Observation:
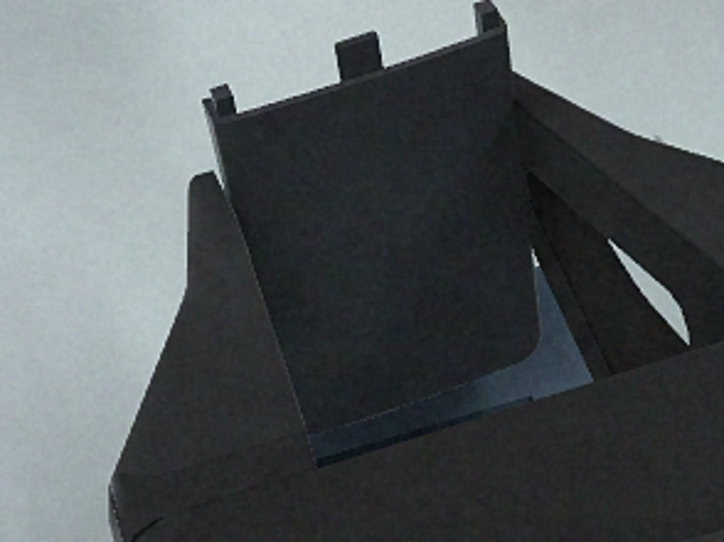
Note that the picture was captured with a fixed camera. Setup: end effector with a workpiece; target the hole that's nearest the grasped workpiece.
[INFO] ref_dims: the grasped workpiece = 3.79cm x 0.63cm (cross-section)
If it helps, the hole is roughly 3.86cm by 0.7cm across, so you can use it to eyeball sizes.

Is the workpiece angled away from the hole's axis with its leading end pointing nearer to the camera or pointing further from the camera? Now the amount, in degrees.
Nearer, 10°

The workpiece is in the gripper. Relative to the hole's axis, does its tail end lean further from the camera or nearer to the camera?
Further

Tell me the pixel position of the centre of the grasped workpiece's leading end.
[415, 390]

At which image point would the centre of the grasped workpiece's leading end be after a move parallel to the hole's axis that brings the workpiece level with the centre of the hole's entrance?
[413, 433]

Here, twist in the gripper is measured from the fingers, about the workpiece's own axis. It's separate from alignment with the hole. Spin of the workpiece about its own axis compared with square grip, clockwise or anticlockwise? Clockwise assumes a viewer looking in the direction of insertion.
Anticlockwise

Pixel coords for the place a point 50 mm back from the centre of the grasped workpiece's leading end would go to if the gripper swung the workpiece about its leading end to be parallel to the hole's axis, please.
[427, 162]

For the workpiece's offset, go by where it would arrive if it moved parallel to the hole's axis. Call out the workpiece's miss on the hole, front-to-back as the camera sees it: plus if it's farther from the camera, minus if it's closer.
+3.0 mm

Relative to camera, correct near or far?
Near

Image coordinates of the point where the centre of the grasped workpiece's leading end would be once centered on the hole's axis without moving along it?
[418, 408]

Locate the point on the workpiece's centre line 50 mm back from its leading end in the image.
[366, 113]

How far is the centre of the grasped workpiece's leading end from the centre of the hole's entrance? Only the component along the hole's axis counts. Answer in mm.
11.5 mm
